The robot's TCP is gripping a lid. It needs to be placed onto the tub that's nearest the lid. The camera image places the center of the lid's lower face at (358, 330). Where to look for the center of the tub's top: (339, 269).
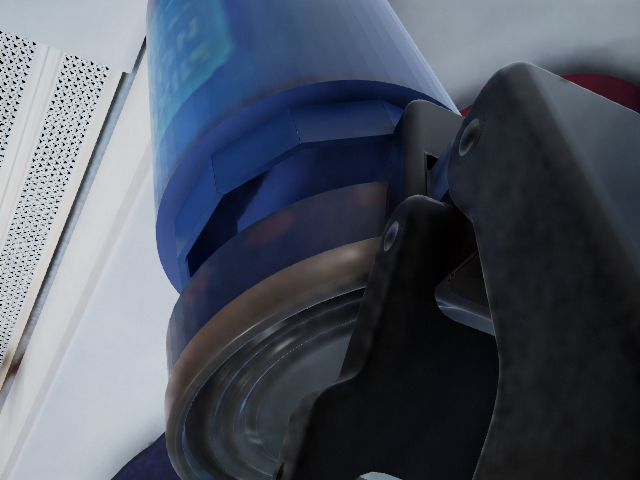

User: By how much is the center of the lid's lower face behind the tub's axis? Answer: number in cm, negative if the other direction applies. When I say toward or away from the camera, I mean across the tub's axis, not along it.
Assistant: 0.3
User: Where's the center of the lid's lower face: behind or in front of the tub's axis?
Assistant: behind
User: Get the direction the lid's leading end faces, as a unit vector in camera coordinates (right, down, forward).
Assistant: [-0.21, -0.67, 0.71]
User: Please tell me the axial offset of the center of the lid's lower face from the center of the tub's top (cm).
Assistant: 1.4 cm
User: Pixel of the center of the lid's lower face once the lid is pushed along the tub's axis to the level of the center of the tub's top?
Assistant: (342, 279)
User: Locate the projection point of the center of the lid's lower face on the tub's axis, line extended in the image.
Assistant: (356, 320)
